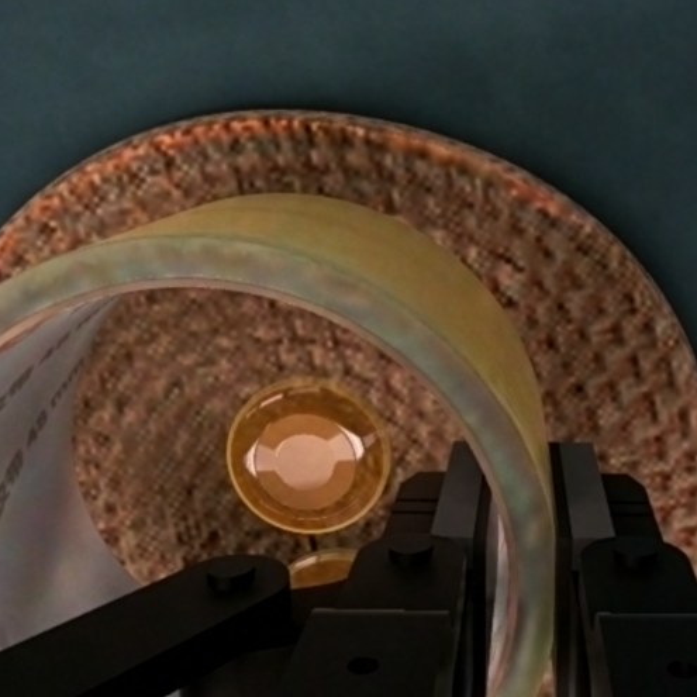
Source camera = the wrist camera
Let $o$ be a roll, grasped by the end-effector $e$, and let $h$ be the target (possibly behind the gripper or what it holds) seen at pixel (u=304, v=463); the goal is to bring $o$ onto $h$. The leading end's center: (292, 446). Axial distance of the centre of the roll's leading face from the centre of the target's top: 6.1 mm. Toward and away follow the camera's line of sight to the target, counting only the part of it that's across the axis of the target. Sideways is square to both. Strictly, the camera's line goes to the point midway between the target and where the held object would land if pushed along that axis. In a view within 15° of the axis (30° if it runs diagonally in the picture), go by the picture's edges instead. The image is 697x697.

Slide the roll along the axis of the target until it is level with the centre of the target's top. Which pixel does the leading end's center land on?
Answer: (299, 435)
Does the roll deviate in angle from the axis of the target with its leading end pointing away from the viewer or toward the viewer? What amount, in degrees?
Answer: 0°
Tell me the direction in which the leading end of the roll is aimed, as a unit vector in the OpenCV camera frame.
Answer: [0.00, -0.19, 0.98]
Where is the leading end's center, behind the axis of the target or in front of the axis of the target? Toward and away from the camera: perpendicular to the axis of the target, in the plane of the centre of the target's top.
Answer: In front
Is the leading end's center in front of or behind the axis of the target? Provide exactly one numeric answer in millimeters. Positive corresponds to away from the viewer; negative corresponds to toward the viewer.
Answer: -4.2
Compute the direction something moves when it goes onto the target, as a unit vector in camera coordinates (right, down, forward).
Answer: [0.00, -0.19, 0.98]
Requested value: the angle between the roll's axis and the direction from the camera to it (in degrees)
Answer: 23
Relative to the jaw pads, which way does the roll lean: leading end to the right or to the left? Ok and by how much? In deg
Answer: 1° left
